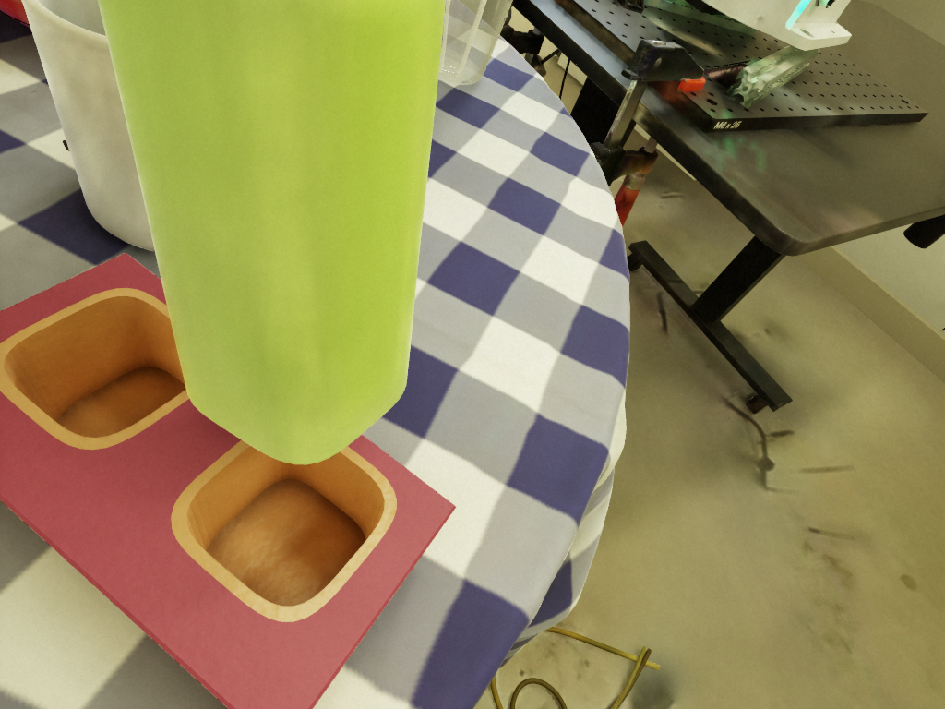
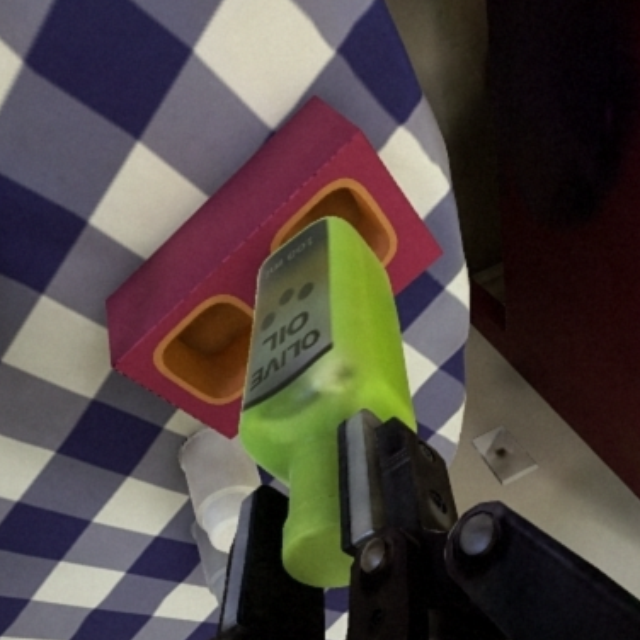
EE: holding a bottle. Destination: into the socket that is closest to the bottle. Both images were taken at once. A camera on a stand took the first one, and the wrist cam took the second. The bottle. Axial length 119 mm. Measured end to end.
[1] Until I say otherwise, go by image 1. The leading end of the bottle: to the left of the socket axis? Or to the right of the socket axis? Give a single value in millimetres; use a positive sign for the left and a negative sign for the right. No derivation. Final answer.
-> -1.2
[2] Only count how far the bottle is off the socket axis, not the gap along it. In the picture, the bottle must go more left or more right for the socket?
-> More left
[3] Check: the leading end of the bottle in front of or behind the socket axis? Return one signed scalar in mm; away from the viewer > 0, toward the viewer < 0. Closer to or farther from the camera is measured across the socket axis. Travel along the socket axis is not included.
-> 15.7
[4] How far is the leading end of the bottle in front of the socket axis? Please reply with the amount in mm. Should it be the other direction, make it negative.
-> -15.7
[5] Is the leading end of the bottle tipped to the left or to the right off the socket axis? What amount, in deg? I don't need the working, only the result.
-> 4° right
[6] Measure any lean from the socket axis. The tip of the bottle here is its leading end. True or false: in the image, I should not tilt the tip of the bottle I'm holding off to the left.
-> False
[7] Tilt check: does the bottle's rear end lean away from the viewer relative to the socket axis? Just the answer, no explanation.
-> Yes
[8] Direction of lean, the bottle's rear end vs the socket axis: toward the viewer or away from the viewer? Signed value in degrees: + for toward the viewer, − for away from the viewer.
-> -15
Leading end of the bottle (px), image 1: (303, 390)
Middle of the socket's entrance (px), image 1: (291, 506)
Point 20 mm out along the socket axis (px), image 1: (293, 475)
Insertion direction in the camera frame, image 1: [-0.28, 0.59, 0.76]
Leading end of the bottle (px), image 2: (325, 278)
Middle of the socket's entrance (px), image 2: (336, 247)
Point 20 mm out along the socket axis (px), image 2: (353, 269)
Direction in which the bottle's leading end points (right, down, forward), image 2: [-0.12, -0.68, 0.72]
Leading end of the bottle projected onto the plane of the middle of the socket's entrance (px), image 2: (300, 242)
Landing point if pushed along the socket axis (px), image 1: (299, 452)
